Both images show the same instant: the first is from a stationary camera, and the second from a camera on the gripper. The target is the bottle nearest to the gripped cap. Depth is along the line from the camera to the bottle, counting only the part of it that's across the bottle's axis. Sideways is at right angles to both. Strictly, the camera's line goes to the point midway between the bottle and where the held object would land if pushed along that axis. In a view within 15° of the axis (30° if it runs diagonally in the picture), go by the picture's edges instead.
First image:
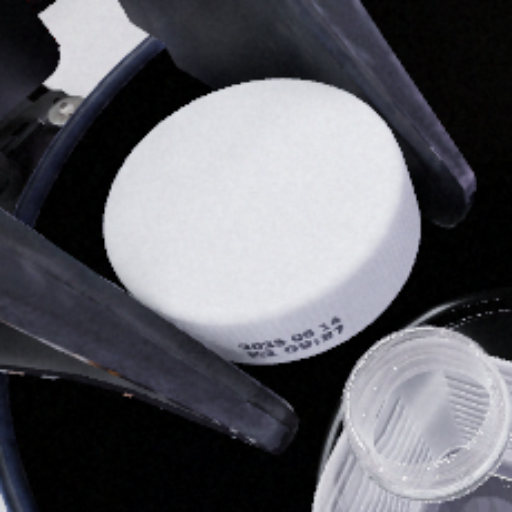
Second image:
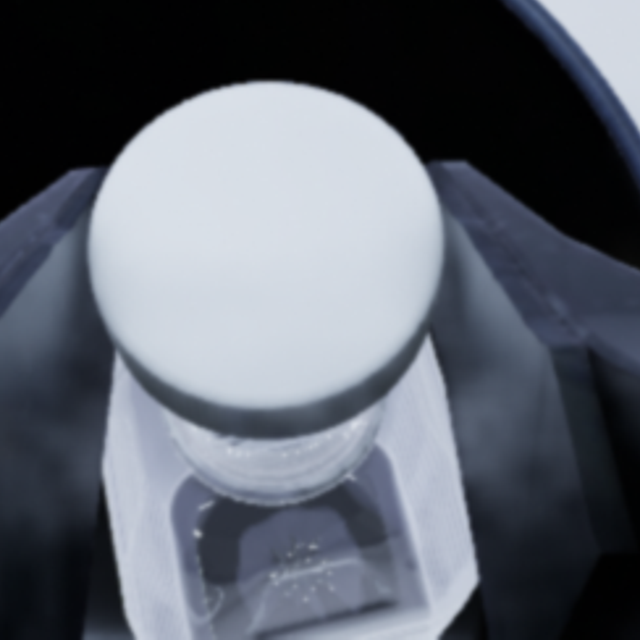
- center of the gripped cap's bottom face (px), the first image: [286, 239]
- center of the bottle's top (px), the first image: [419, 394]
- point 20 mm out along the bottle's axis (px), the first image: [403, 360]
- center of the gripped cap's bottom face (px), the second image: [270, 274]
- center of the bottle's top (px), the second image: [268, 356]
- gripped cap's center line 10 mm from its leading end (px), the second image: [266, 240]
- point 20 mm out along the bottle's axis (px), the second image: [262, 315]
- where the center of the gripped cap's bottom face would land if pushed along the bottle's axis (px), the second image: [286, 413]
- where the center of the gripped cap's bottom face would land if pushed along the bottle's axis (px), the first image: [377, 384]

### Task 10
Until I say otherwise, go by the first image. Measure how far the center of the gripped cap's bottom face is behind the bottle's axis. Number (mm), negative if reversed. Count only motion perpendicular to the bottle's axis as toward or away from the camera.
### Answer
7.4

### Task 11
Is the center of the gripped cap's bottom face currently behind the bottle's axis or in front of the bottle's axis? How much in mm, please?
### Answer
behind, 7.4 mm

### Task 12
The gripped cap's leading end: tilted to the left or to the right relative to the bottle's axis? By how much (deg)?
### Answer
0 degrees

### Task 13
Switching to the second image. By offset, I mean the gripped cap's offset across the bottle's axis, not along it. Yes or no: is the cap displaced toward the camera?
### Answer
Yes
